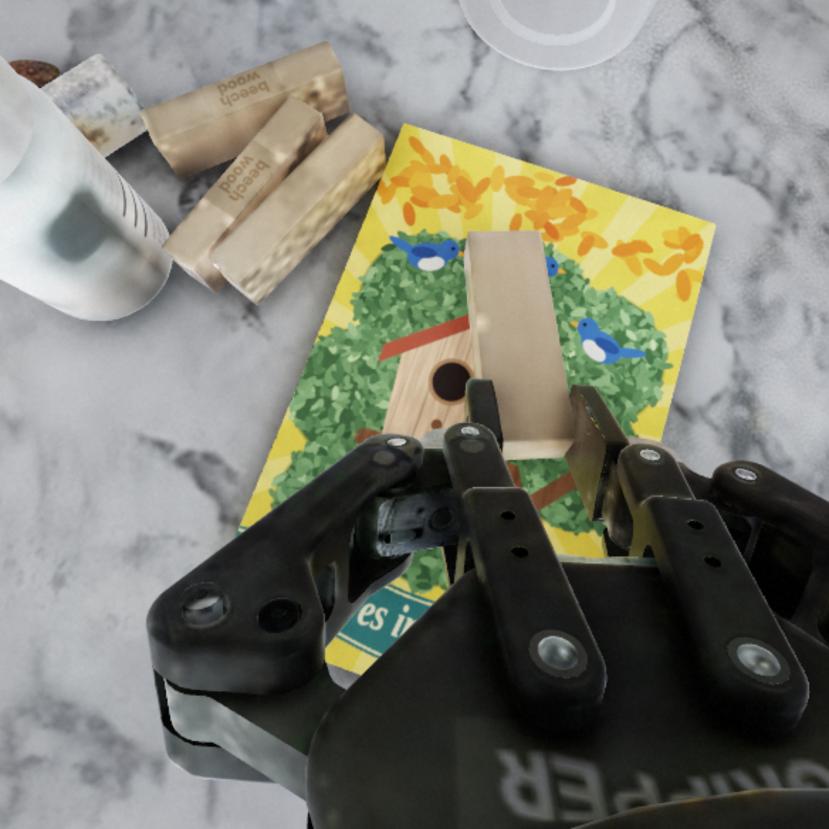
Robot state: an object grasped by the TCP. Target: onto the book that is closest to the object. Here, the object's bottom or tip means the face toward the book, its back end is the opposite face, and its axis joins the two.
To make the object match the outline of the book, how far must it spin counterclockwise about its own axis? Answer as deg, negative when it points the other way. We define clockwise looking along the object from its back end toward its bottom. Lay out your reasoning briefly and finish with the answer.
Across its bottom, its midline runs from [471, 351] to [546, 349]
Matched to the book, that would run from [473, 339] to [545, 362]
So it's rolled about 22° counterclockwise
=> -22

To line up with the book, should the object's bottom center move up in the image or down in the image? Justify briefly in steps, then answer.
Bottom at [509, 350], book at [482, 403]
Gap along the axis ≈ 22.5 mm
Pushed straight on, it lands at [500, 366]
Its miss has a component of 37.1 px up in the image
Scale that way ≈ 2.72 px/mm
Offset = 37.1 / 2.72 = 13.6 mm
=> Down

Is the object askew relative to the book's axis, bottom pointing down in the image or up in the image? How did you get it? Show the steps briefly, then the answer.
Bottom at [509, 350]
10 mm back along its center line: [514, 334]
If it were straight, that would be at [513, 342]
The difference has a component of 7.9 px up in the image
At about 3.11 px/mm, that's 7.9 / 3.11 = 2.5 mm
Its back end leans asin(2.5 / 10) = 14° that way, so its bottom points down in the image
=> Down

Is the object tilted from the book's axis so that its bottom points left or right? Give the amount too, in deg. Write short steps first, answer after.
Bottom at [509, 350]
10 mm back along its center line: [514, 334]
If it were straight, that would be at [513, 342]
The difference has a component of 1.1 px right
At about 3.21 px/mm, that's 1.1 / 3.21 = 0.3 mm
Its back end leans asin(0.3 / 10) = 2° that way, so its bottom points left
=> Left, 2 degrees

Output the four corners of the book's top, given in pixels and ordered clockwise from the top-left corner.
[403, 121], [718, 223], [580, 756], [200, 618]

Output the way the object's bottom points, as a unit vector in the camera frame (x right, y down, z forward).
[-0.07, 0.46, 0.89]

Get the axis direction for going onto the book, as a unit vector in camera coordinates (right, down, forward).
[-0.03, 0.21, 0.98]

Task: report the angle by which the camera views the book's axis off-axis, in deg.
11 degrees
